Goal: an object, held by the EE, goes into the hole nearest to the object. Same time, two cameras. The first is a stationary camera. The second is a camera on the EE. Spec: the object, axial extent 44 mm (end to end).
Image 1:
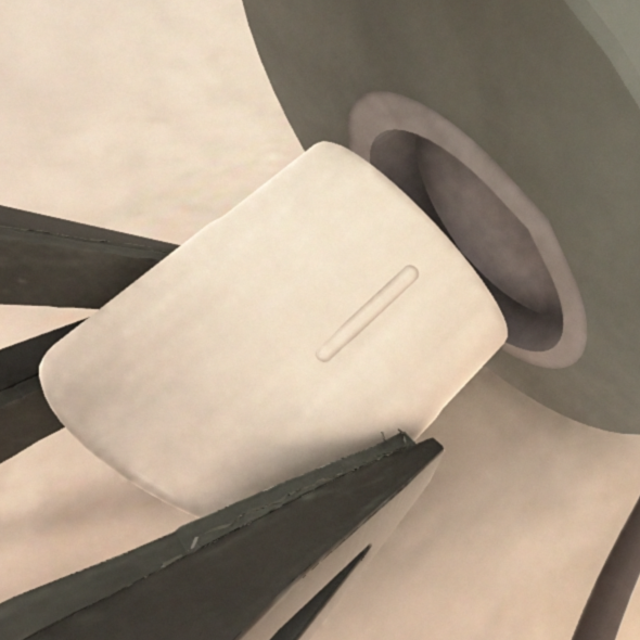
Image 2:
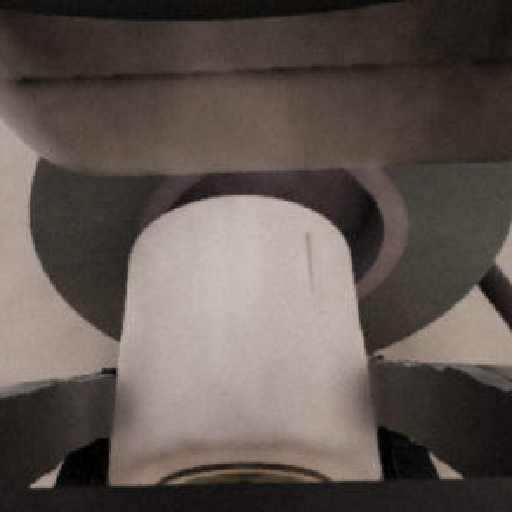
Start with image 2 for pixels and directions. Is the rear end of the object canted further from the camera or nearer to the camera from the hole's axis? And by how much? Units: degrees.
7° further
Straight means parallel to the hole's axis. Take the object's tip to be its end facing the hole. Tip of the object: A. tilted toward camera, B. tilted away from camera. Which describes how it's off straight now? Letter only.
A
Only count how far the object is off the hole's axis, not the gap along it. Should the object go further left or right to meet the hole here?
right
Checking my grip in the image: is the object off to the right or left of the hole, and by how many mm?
Left, 6.2 mm
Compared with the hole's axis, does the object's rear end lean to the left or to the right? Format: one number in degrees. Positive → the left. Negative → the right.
2
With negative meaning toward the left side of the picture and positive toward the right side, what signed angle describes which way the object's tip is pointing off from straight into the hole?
+2°
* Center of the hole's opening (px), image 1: [465, 261]
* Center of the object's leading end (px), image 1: [421, 255]
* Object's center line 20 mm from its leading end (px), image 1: [333, 337]
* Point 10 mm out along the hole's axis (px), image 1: [423, 297]
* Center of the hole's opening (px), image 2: [270, 246]
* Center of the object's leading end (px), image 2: [239, 263]
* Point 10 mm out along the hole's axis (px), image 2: [274, 285]
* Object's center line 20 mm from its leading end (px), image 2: [241, 357]
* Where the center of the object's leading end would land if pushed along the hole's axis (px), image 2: [238, 247]
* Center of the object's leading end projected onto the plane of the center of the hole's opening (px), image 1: [439, 241]
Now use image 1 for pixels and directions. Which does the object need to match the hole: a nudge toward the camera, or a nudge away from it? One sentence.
It needs a nudge toward the camera.
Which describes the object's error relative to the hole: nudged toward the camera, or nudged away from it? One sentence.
It's nudged away from the camera.
